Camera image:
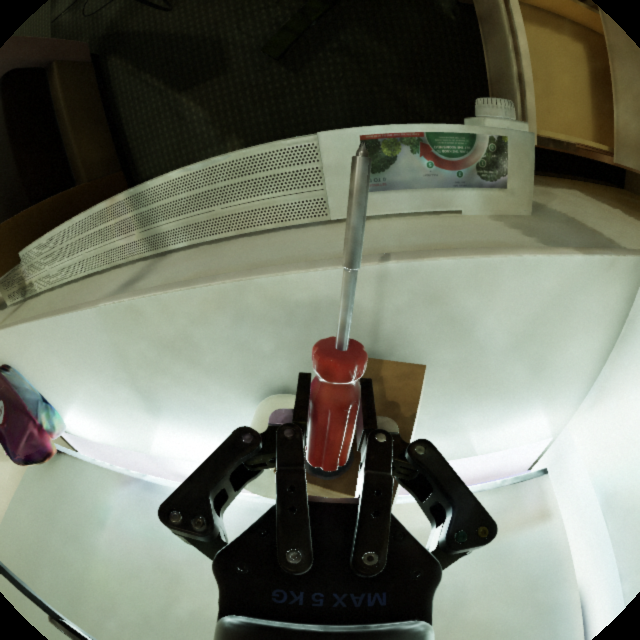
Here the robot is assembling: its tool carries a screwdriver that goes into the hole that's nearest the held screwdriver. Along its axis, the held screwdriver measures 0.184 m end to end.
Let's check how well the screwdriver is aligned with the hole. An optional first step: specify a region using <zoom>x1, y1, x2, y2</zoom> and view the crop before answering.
<zoom>190, 320, 370, 500</zoom>
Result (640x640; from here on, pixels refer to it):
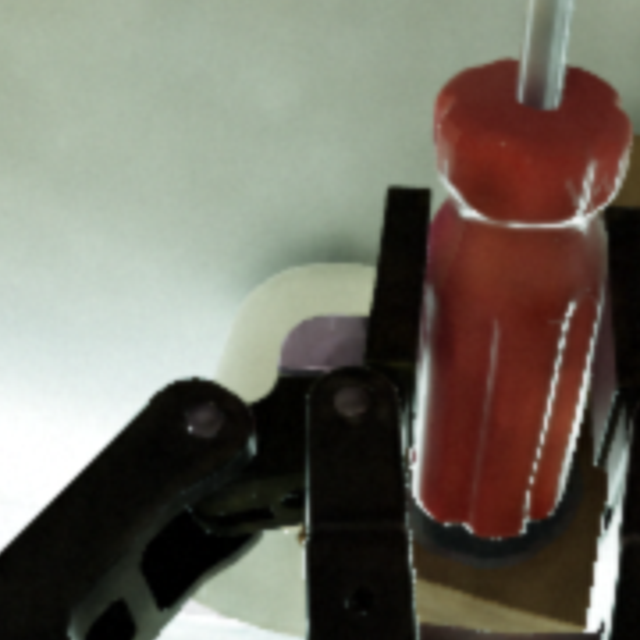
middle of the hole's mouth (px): (490, 485)
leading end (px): (486, 485)
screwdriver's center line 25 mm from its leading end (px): (498, 400)
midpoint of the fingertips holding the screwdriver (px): (515, 236)
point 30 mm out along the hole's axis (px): (464, 406)
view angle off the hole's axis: 29 deg
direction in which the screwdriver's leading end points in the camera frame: [-0.07, 0.90, 0.43]
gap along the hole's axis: 0.0040 m
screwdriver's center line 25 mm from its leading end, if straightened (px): (463, 419)
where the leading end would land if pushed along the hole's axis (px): (489, 494)
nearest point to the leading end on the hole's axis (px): (487, 476)
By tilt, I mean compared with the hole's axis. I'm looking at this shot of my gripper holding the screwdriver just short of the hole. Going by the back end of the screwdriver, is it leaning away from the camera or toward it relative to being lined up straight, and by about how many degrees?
Away from the camera, 5°
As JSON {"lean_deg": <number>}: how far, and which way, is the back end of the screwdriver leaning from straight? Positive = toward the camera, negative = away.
{"lean_deg": -5}
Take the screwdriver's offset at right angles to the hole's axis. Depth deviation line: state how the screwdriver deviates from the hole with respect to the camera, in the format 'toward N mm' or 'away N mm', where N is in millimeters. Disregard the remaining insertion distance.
toward 1.8 mm
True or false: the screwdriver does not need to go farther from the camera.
False
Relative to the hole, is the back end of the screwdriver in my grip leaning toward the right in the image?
Yes
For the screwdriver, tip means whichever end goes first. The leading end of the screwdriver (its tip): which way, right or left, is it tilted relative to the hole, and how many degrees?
Left, 16°
